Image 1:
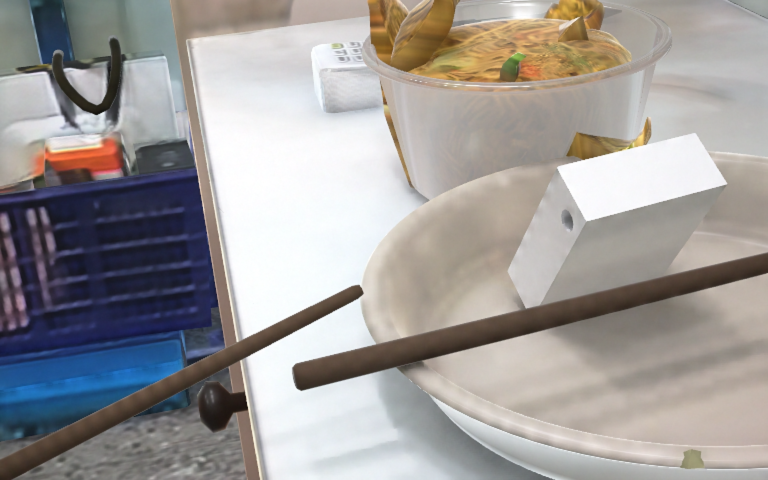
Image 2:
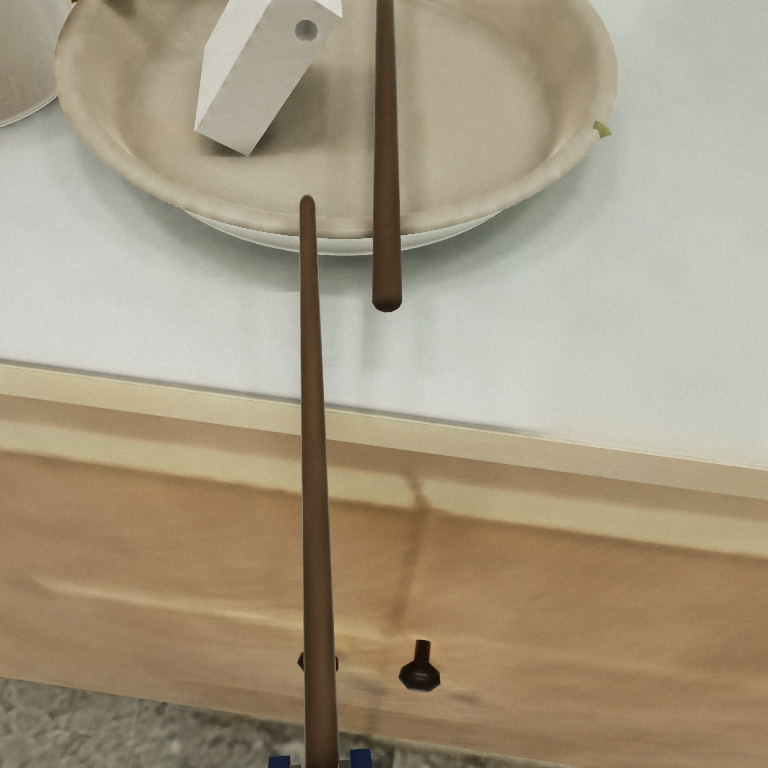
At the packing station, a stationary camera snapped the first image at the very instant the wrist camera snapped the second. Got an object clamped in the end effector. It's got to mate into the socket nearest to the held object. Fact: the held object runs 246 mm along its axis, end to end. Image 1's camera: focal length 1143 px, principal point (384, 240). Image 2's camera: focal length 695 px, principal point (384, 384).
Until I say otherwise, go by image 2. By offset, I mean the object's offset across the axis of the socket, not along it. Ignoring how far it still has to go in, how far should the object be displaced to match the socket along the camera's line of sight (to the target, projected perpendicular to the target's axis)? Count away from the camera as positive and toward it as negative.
-5 mm
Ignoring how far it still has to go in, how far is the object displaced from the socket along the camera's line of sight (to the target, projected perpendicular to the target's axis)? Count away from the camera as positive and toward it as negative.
+5 mm
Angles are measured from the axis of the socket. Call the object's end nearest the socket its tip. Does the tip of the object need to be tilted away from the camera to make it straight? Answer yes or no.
yes
